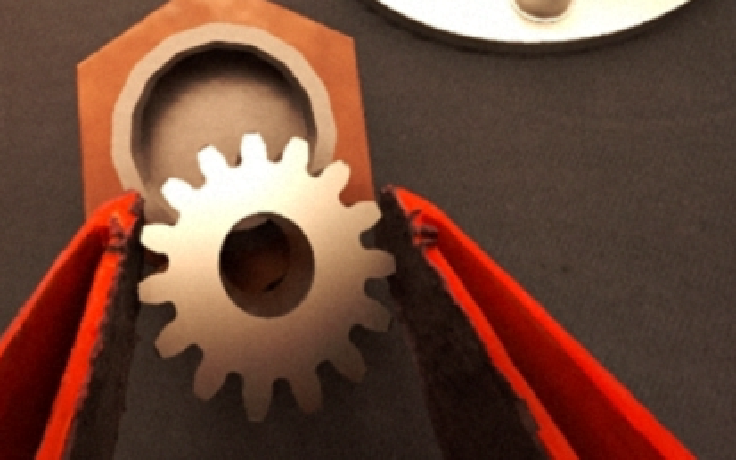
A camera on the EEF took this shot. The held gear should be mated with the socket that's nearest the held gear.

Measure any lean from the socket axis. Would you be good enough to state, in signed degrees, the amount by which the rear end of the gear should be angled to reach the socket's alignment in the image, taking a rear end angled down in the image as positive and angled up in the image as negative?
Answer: +13°
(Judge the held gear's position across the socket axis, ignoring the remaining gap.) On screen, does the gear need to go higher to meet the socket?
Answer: Yes
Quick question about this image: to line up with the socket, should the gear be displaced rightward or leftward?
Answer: It should be displaced leftward.
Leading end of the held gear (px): (254, 253)
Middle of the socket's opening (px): (223, 134)
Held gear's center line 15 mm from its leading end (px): (261, 258)
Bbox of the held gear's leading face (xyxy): [154, 150, 356, 372]
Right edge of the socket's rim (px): (317, 134)
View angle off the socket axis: 4°
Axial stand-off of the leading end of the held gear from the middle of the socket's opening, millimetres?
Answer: Can't tell exactly when looking along the axis: probably 2 to 15 mm. A side view would help.
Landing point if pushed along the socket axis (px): (252, 244)
